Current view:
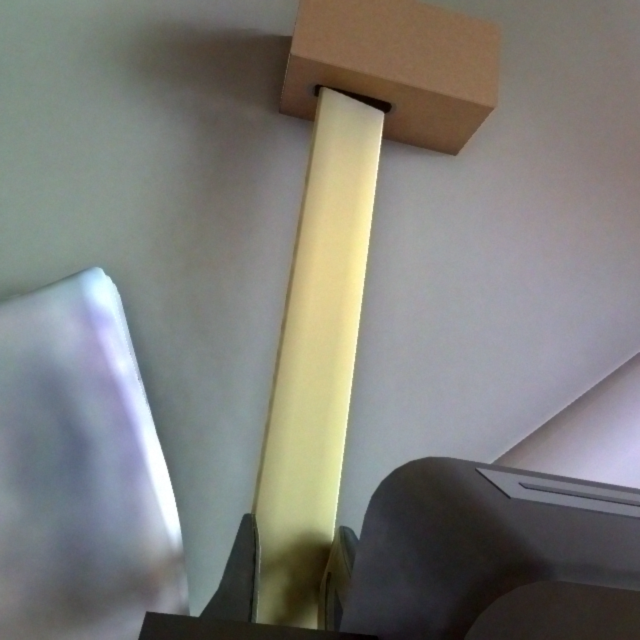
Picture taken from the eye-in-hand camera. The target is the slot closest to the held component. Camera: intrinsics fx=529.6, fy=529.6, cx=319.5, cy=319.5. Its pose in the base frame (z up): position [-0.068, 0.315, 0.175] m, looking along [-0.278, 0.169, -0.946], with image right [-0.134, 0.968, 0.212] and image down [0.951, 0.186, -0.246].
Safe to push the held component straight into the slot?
Not yet. Twist the held component 12° counterclockwise, as seen from its tail end. Shift the held component 2 mm farther from the camera. Then push it straight in.
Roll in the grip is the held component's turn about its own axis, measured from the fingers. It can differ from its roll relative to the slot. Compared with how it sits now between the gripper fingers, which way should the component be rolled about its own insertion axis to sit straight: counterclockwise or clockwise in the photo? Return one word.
counterclockwise
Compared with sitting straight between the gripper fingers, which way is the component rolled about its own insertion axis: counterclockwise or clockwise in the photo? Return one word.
clockwise
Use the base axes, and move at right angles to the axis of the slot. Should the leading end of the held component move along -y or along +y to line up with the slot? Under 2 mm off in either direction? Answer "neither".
neither
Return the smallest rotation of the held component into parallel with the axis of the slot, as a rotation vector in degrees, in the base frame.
[0, 0, 0]
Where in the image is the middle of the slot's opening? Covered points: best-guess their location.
(352,99)
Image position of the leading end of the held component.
(352,101)
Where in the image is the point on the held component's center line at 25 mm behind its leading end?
(344,161)
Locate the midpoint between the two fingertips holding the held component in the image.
(291,538)
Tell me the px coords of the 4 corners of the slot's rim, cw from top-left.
(314,82), (393,103), (387,115), (310,95)
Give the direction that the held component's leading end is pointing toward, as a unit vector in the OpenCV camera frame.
[0.13, -0.95, 0.28]
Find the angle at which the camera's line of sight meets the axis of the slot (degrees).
51
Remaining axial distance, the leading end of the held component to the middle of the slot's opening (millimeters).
2 mm
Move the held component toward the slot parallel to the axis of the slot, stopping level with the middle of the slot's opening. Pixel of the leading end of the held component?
(353,96)
